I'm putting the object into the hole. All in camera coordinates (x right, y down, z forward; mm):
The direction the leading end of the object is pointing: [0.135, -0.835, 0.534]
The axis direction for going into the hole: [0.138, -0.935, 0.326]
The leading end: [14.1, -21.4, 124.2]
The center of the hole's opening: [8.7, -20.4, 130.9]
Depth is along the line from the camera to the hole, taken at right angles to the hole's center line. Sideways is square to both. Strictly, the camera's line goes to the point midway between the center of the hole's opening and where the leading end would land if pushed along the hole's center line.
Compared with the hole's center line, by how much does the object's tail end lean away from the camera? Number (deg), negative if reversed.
-13

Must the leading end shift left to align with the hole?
Yes

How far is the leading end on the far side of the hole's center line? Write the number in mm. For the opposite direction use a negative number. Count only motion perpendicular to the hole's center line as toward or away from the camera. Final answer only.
-6.5

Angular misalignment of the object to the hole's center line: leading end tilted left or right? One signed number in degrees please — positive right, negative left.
0
